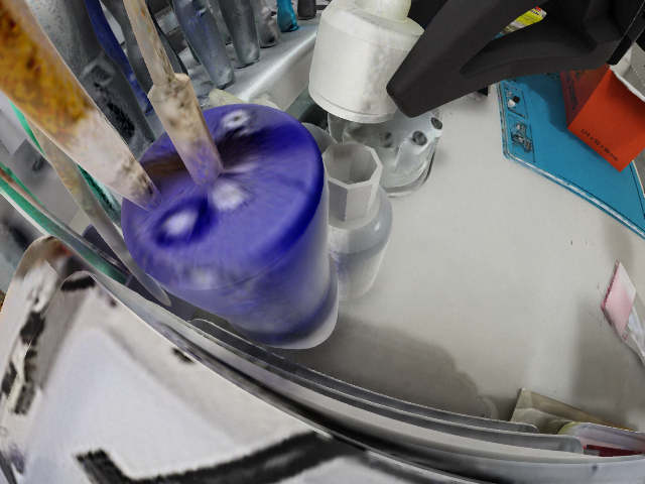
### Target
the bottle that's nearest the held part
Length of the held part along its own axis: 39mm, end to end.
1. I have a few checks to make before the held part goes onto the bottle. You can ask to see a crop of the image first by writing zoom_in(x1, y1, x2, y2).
zoom_in(240, 0, 550, 310)
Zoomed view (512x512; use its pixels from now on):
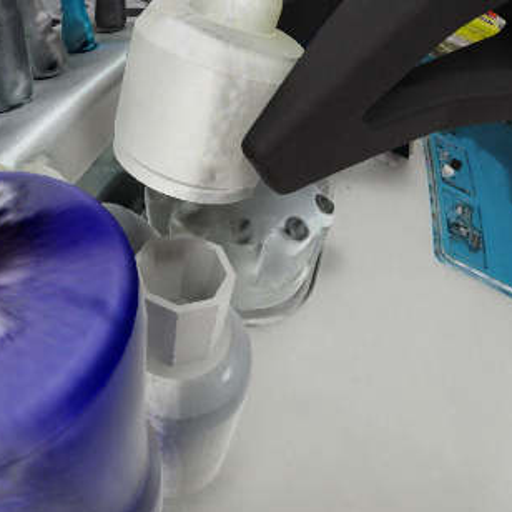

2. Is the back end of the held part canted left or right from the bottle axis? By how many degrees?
12° right

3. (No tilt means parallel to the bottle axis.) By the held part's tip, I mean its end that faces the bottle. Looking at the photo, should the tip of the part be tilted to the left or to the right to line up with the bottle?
To the right.

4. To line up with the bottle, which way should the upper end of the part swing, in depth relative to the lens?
Toward the lens

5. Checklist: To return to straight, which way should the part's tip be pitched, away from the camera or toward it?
The tip should be pitched 5° away from the camera.

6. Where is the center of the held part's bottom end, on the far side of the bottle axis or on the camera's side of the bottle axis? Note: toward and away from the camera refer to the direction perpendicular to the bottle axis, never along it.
far side

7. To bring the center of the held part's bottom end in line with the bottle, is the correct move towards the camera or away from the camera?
towards

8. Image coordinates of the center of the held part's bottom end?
[188, 156]

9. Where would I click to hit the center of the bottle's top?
[182, 269]

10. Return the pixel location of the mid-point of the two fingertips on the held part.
[200, 124]

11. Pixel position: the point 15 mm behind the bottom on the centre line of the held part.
[218, 67]

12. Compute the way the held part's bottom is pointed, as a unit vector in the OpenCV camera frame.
[-0.19, 0.45, 0.87]

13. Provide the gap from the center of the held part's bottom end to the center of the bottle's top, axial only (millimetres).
19

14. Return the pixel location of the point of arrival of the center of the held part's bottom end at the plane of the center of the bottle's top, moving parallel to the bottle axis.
[180, 243]

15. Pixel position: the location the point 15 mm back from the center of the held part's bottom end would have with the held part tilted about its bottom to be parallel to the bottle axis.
[194, 66]
